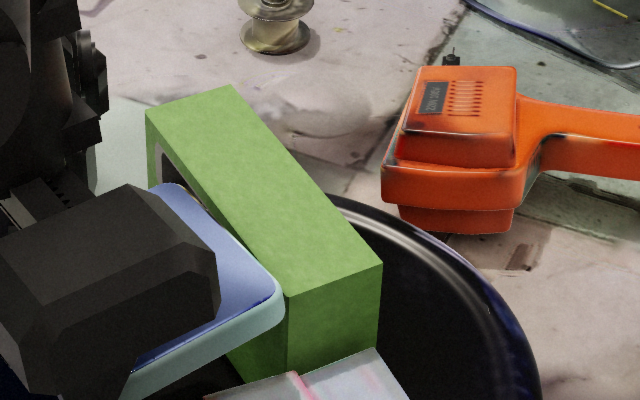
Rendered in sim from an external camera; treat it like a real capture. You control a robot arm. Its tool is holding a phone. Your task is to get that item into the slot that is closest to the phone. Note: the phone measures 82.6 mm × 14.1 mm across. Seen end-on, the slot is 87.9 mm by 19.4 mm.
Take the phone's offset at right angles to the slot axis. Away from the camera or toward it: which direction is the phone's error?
Toward the camera.

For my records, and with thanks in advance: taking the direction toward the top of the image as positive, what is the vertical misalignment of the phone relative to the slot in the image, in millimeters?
-6.8 mm

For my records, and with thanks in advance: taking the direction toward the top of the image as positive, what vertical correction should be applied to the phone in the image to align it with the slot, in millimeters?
+6.8 mm

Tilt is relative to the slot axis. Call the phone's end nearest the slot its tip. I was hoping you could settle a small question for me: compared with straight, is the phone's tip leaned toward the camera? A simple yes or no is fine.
Yes

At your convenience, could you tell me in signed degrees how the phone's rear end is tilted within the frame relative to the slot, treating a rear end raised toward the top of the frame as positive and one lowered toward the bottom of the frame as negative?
-8°

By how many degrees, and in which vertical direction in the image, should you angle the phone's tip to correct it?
8° down

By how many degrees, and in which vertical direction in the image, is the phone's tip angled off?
8° up
